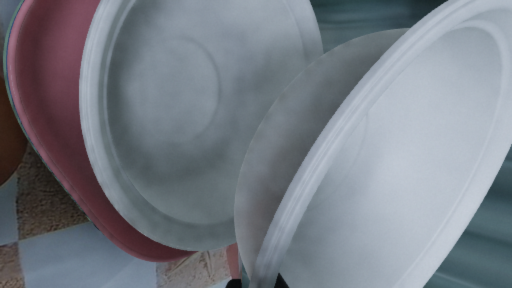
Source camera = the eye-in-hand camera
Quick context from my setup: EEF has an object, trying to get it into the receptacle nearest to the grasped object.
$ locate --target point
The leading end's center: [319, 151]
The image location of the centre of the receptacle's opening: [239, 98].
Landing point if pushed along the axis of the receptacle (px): [245, 136]
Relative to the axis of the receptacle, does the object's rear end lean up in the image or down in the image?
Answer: Down
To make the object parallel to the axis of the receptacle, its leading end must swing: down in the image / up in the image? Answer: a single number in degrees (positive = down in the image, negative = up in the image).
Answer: 17
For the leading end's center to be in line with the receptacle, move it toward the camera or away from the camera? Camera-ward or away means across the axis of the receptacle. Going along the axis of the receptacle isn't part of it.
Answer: Toward
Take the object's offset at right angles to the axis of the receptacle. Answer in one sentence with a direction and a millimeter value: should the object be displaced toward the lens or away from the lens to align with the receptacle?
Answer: It should be displaced 8 mm toward the lens.
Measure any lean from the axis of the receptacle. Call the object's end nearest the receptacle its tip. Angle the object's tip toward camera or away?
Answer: toward
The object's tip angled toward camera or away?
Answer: away
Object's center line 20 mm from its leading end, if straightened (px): [366, 161]
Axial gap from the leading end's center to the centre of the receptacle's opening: 40 mm
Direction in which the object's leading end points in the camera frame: [-0.63, -0.44, 0.64]
